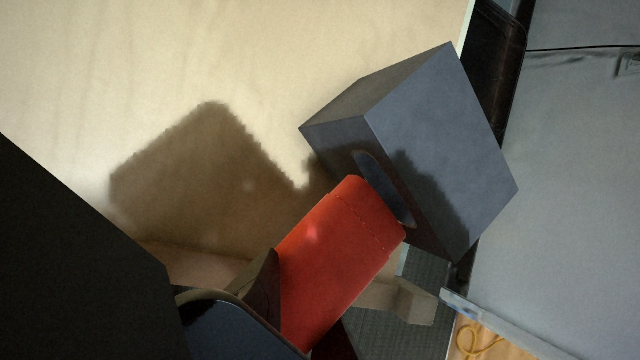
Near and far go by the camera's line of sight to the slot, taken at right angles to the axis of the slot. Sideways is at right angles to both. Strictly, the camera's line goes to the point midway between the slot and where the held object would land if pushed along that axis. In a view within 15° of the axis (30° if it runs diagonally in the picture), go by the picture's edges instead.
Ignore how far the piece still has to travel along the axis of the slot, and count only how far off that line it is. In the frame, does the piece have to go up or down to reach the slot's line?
It has to go up in the frame.
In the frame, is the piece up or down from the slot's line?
It's down from the line in the frame.
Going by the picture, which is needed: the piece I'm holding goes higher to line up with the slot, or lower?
higher
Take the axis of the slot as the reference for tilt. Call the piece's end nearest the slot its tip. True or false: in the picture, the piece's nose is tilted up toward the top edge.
True
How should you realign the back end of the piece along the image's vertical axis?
Tilt it up
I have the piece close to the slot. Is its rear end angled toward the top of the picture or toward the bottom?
Bottom
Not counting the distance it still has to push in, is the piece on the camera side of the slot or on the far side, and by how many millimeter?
On the far side, 5.9 mm.
